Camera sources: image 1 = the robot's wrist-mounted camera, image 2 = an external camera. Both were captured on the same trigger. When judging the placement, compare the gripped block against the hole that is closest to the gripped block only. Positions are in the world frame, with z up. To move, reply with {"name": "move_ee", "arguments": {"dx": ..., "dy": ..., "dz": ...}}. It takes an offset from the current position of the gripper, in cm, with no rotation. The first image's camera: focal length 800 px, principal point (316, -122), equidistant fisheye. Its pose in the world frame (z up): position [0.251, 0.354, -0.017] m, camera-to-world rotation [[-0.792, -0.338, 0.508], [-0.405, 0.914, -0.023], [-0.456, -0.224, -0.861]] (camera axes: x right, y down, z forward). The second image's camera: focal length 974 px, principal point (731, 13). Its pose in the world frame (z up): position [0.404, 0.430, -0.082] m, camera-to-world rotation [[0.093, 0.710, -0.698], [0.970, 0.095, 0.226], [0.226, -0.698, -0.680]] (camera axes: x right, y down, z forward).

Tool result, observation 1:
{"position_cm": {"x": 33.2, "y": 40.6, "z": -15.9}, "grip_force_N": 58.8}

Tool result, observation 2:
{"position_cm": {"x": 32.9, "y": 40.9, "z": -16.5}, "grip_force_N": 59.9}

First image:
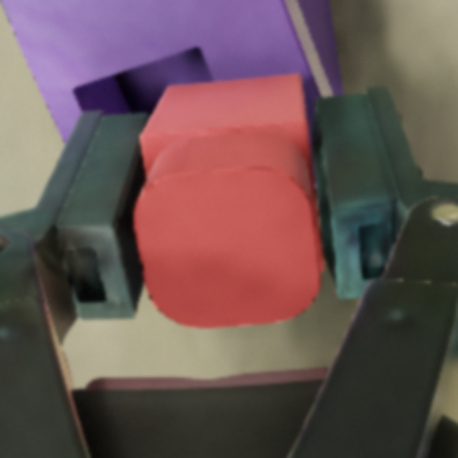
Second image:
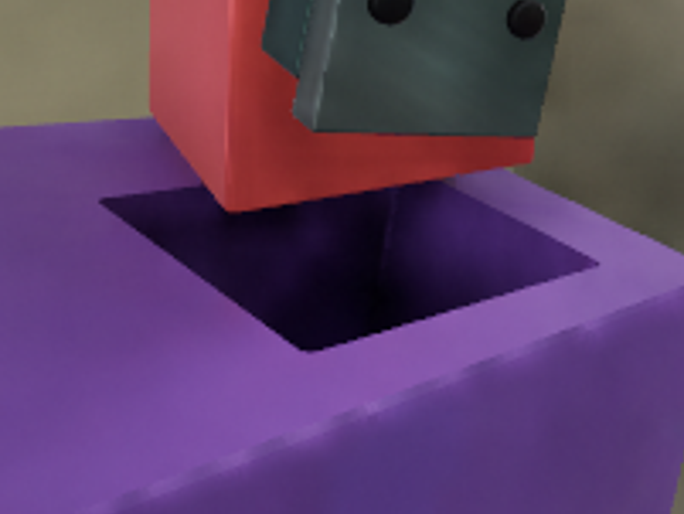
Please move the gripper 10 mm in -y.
{"name": "move_ee", "arguments": {"dx": 0.0, "dy": -1.0, "dz": 0.0}}
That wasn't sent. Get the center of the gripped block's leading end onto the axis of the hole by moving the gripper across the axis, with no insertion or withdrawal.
{"name": "move_ee", "arguments": {"dx": 1.5, "dy": 0.6, "dz": 1.0}}
